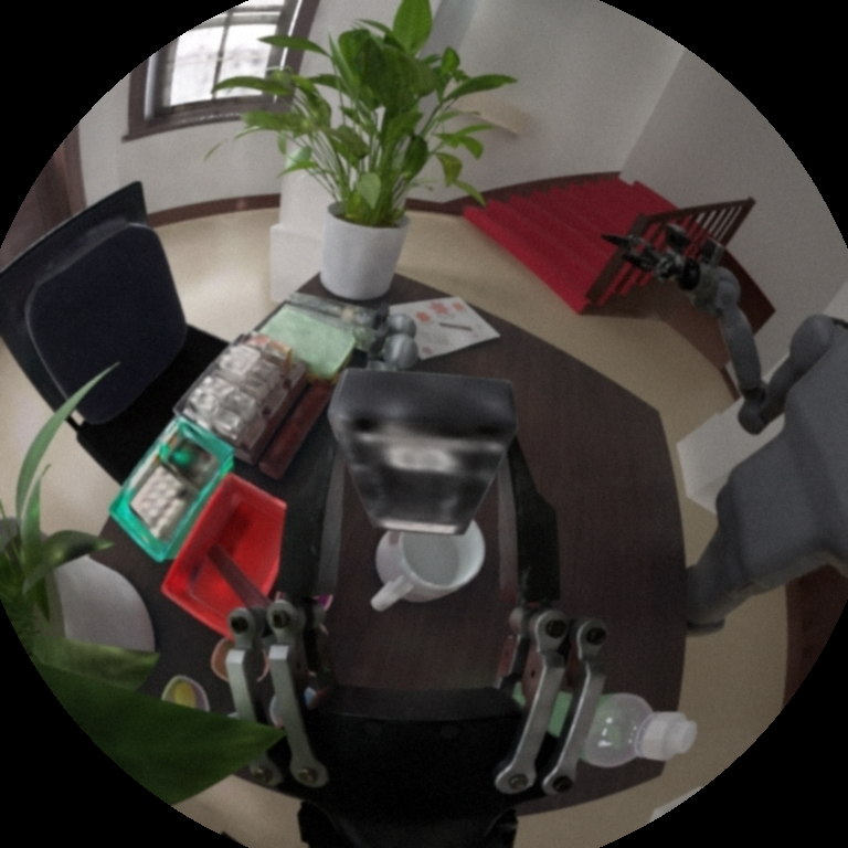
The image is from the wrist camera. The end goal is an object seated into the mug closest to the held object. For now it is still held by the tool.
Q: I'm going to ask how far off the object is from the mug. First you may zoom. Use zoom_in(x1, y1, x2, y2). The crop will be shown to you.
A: zoom_in(230, 300, 660, 730)
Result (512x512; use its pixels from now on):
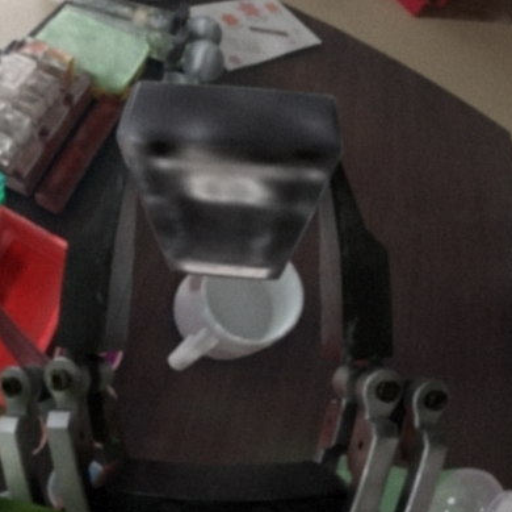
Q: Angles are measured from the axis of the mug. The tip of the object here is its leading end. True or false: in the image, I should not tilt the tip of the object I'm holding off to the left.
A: False
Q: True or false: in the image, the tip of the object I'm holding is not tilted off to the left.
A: True
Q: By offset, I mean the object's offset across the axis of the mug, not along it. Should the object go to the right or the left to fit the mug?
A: It should go to the right.
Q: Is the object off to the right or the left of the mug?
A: It's off to the left.
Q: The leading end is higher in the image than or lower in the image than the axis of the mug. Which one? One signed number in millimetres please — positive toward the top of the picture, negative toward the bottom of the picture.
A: -8.6
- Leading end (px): (226, 262)
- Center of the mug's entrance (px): (254, 291)
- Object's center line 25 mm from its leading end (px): (227, 244)
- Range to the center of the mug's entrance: 29.3 cm
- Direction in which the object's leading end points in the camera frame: [-0.02, 0.58, 0.82]
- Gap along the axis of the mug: 95.2 mm
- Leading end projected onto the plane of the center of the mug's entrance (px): (189, 298)
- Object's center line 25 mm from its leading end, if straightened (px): (242, 246)
